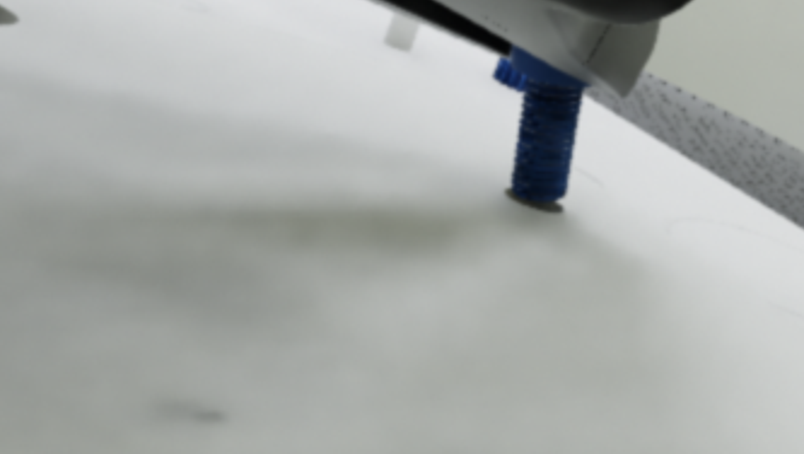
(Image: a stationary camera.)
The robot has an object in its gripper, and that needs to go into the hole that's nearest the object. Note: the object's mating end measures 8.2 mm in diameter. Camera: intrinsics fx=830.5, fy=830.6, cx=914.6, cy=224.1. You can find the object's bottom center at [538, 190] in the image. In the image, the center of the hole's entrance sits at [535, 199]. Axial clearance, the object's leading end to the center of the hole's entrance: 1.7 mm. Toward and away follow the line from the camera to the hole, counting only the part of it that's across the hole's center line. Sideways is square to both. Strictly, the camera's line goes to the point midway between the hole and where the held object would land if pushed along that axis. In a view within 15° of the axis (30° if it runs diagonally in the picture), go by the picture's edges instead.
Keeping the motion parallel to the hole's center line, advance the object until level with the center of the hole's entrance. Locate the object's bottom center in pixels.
[534, 199]

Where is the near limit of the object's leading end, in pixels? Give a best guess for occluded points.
[535, 201]

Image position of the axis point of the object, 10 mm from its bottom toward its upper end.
[547, 132]

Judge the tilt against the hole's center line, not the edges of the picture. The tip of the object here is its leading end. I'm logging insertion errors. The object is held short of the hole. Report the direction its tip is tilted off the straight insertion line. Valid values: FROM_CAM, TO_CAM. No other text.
FROM_CAM

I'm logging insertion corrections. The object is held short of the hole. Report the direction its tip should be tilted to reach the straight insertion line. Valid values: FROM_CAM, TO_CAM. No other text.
TO_CAM

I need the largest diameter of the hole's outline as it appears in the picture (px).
61

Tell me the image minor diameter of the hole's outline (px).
15

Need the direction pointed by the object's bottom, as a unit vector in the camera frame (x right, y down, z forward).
[-0.31, 0.87, 0.38]

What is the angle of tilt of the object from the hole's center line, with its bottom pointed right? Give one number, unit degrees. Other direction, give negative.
+11

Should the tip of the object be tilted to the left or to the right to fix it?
The tip should be tilted to the left.

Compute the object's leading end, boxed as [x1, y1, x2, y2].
[510, 178, 566, 202]

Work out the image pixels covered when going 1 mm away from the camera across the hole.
1.7
